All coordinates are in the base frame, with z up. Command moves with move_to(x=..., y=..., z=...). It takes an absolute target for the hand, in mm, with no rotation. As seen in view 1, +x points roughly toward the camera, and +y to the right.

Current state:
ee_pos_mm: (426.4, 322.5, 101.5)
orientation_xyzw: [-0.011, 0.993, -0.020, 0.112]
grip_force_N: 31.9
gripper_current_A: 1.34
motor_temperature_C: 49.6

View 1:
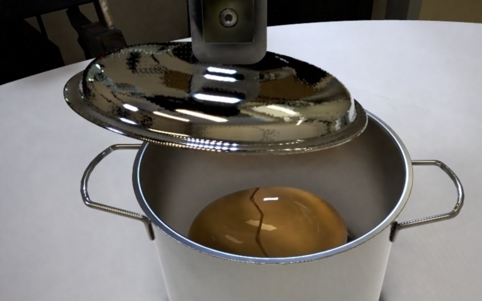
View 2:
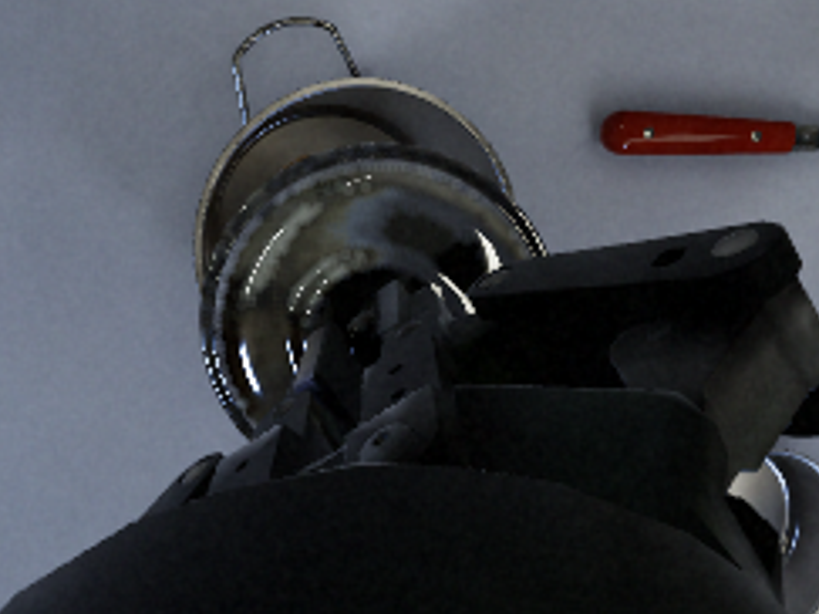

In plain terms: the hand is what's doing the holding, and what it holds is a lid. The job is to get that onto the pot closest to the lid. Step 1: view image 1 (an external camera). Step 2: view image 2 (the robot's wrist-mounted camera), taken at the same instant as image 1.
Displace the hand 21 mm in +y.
move_to(x=426.4, y=343.5, z=101.5)
